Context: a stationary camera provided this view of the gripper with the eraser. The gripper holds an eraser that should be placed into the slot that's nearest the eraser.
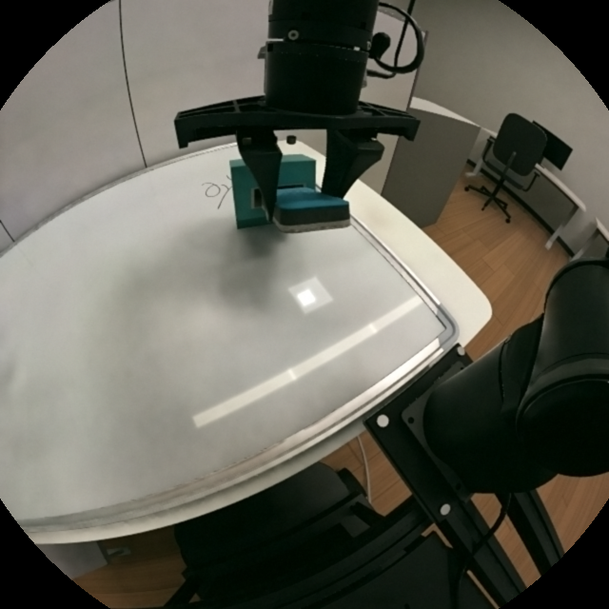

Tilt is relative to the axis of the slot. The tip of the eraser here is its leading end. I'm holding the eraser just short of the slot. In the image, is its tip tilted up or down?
Down

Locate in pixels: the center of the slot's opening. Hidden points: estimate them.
(279, 195)

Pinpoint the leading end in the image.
(284, 196)

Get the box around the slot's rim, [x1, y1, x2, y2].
[254, 184, 304, 207]

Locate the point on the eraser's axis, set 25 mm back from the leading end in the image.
(289, 200)

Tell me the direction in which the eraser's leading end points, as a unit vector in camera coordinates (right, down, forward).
[-0.29, -0.51, 0.81]

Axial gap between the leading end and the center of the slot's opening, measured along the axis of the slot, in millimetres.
Unclear from this far: probably 0 to 19 mm. A closer look would help.

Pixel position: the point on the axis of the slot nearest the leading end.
(279, 195)
